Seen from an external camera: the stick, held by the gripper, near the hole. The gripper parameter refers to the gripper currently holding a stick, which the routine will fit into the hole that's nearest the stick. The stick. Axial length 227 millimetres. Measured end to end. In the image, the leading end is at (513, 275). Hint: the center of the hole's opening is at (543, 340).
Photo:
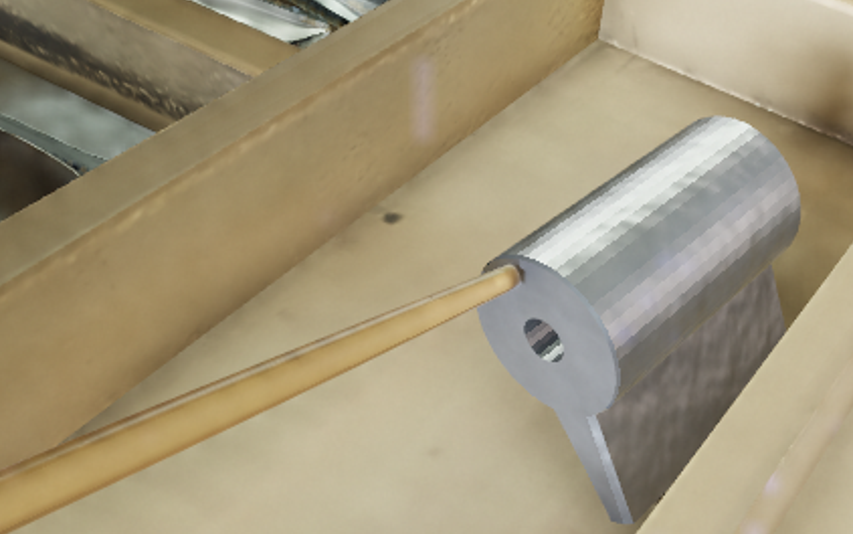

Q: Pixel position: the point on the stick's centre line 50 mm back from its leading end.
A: (139, 440)

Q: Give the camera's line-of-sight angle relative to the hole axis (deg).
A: 56°

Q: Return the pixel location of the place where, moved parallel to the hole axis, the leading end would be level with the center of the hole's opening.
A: (517, 272)

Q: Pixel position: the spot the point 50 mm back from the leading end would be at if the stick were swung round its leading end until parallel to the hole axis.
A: (191, 504)

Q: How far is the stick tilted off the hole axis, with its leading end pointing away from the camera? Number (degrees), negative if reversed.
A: -3

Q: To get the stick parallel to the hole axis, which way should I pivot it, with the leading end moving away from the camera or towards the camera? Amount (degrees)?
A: away, 3°

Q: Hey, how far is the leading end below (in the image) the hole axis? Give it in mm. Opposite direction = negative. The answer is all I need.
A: -9.3

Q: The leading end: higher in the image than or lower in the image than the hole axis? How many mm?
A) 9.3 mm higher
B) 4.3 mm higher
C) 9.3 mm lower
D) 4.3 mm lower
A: A

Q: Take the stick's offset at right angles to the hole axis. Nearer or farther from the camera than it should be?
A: nearer

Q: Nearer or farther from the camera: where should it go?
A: farther
